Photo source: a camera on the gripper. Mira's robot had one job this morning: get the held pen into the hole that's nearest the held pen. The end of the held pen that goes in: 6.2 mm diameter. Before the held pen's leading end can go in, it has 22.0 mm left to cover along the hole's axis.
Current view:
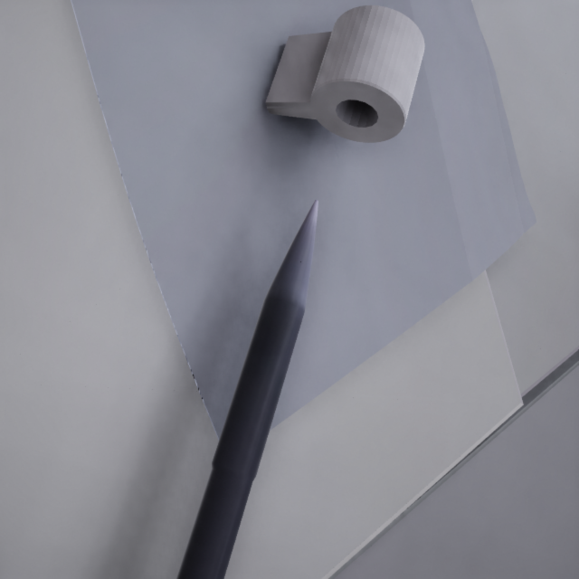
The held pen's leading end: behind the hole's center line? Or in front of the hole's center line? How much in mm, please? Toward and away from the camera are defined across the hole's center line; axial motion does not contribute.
3.8 mm behind
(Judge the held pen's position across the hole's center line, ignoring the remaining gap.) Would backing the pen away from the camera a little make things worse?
Yes
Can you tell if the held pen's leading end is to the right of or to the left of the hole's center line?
Left
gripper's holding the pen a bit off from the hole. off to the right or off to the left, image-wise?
to the left
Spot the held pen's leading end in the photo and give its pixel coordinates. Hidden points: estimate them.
(316, 200)
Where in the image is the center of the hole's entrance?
(356, 114)
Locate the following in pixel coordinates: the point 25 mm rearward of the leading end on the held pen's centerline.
(285, 303)
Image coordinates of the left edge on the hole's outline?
(335, 107)
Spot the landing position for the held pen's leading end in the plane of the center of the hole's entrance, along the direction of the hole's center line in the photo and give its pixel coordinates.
(341, 119)
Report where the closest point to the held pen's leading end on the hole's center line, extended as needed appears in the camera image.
(332, 197)
